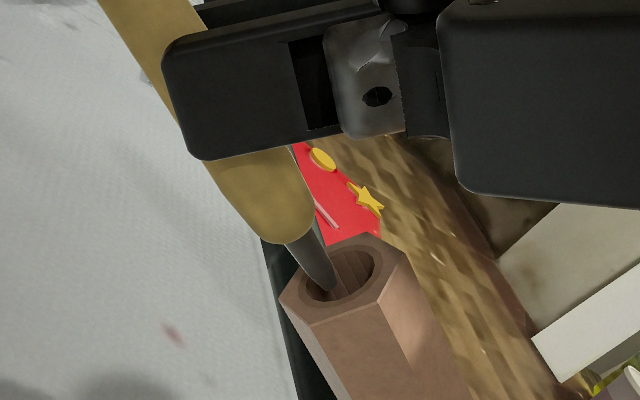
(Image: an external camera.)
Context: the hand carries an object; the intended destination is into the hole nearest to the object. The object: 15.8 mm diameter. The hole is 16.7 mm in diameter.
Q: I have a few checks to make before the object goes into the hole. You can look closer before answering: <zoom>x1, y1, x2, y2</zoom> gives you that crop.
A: <zoom>170, 150, 420, 400</zoom>
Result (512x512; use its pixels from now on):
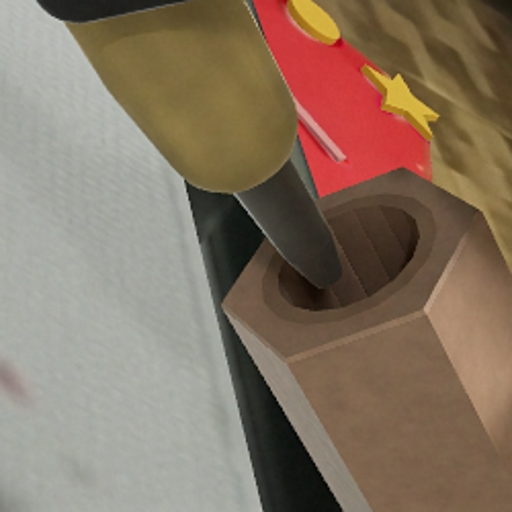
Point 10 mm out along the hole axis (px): (311, 187)
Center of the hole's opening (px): (347, 256)

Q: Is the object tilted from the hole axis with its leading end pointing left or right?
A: Right

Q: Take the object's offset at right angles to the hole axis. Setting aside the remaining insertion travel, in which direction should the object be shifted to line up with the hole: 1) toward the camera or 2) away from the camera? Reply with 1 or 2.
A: 2

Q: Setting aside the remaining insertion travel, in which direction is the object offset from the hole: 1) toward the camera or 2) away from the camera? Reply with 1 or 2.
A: 1

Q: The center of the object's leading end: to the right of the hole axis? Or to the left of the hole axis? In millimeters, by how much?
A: Left, 2.8 mm

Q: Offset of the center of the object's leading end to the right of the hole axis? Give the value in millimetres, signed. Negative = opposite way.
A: -2.8
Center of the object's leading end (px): (329, 276)
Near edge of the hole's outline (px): (370, 296)
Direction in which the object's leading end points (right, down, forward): [0.47, 0.75, 0.47]
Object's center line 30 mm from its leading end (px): (188, 64)
